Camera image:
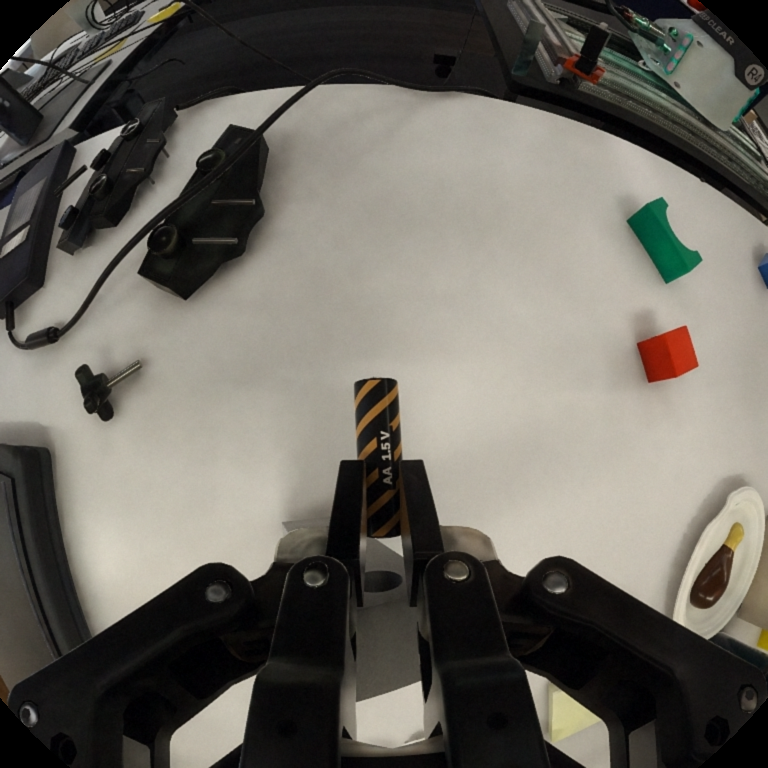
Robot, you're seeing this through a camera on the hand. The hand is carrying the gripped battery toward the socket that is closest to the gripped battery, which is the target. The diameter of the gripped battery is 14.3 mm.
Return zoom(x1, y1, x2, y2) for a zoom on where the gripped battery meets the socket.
zoom(260, 320, 550, 610)
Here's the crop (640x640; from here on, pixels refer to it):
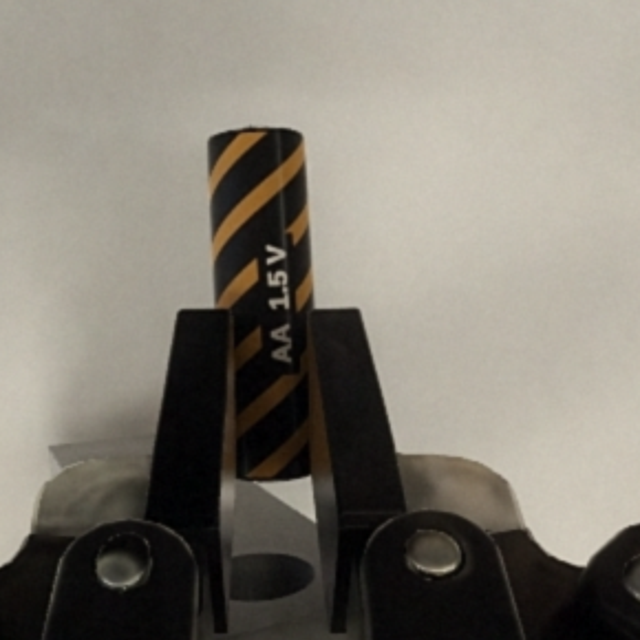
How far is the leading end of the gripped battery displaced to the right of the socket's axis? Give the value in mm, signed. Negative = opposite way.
3.4
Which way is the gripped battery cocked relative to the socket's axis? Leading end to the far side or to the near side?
near side
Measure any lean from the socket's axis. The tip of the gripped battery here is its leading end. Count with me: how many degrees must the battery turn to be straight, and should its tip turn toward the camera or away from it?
4 degrees, away from the camera.
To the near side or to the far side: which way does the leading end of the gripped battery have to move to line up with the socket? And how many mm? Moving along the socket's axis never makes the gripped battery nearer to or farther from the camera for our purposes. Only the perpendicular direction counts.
4.9 mm to the near side
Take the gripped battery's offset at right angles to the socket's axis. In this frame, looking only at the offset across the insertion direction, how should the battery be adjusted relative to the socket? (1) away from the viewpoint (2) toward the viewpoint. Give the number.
2
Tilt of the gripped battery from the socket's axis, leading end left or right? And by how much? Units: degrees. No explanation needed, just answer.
1 deg left
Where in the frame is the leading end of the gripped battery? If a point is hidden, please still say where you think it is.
(274, 471)
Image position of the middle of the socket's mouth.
(257, 575)
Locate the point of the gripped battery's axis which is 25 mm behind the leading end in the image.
(264, 300)
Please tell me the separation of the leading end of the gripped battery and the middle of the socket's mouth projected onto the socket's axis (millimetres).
14.5
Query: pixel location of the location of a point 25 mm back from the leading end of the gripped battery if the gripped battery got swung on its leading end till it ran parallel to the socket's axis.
(262, 300)
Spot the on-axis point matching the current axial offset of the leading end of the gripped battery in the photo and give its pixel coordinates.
(250, 483)
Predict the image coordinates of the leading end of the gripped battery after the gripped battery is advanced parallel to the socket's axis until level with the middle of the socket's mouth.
(280, 560)
